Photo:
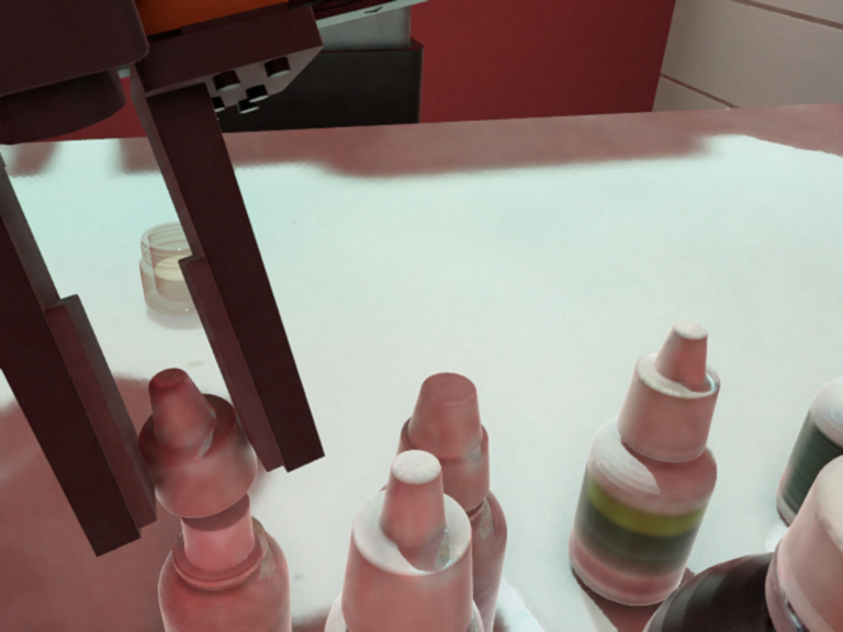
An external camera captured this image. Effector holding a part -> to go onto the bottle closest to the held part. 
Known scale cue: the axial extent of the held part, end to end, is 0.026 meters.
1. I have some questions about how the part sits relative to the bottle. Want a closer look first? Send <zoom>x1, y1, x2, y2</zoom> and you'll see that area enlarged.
<zoom>60, 300, 320, 560</zoom>
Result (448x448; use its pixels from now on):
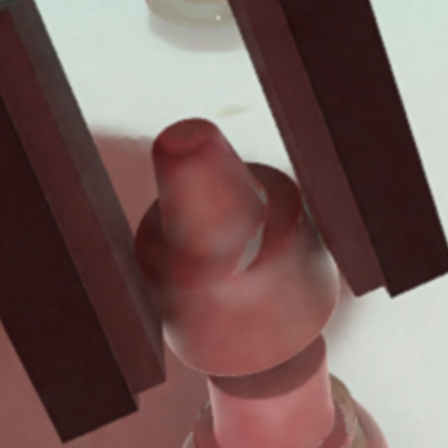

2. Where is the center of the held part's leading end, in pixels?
(254, 305)

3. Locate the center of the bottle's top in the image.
(266, 354)

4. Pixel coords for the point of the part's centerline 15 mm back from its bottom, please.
(215, 212)

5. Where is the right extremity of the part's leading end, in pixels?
(340, 279)

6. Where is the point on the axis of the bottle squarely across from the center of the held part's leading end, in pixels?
(261, 317)

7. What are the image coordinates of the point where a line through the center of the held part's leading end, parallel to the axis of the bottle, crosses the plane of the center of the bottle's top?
(259, 341)

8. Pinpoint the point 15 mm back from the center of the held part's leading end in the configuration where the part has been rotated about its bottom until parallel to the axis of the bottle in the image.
(239, 197)

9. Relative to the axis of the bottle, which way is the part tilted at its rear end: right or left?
left

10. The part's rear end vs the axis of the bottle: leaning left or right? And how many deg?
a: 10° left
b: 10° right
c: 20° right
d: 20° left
a

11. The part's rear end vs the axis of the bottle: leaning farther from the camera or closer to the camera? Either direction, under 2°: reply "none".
closer

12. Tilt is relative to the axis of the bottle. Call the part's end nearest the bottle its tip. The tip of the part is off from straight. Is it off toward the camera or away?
away

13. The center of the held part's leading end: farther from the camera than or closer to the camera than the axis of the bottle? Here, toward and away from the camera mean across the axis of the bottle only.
farther
